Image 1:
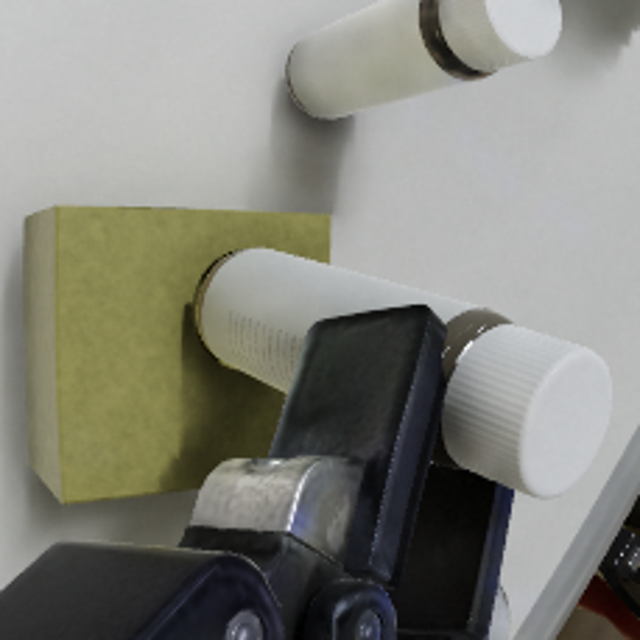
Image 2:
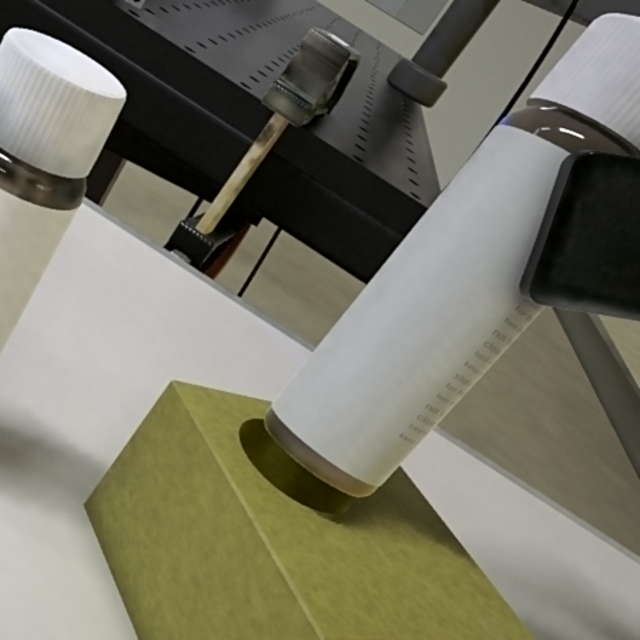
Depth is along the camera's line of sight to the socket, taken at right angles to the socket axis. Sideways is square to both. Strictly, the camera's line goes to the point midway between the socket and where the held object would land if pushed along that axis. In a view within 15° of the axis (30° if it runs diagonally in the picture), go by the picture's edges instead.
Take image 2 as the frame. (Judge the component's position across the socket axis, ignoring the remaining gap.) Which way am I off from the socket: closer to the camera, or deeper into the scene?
Closer to the camera.
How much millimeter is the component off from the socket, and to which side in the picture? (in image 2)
1.6 mm to the right
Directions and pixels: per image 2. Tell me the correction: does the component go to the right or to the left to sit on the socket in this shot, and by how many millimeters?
To the left, 1.6 millimeters
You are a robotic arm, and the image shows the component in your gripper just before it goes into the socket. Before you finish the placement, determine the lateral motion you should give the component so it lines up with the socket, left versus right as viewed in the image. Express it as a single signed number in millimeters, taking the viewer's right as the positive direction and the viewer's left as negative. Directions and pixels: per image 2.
-1.6 mm
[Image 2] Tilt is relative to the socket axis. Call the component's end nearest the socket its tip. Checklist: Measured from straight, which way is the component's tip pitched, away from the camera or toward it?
The tip is pitched 13° toward the camera.
